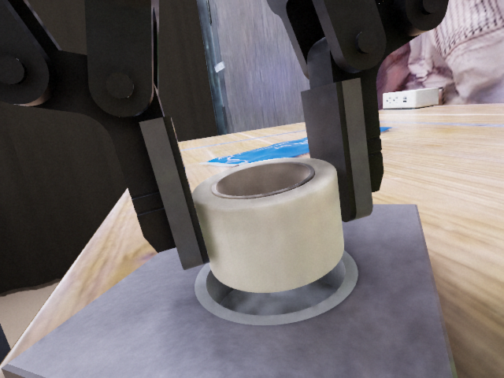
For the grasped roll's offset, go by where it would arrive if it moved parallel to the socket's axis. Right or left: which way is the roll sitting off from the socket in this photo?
right
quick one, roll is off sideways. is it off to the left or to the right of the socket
to the right
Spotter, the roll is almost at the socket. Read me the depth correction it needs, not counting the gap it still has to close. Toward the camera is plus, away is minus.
+1.5 mm
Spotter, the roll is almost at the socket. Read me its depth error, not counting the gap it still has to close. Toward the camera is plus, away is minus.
-1.5 mm
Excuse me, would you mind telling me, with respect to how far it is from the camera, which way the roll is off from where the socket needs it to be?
Too far from the camera
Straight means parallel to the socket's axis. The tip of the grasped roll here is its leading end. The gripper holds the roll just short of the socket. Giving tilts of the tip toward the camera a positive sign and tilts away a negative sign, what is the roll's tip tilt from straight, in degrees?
-4°
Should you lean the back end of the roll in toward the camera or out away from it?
away
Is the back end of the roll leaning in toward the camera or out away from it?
toward
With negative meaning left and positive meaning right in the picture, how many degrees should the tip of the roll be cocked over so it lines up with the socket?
-3°
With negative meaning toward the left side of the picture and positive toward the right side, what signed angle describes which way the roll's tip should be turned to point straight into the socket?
-3°
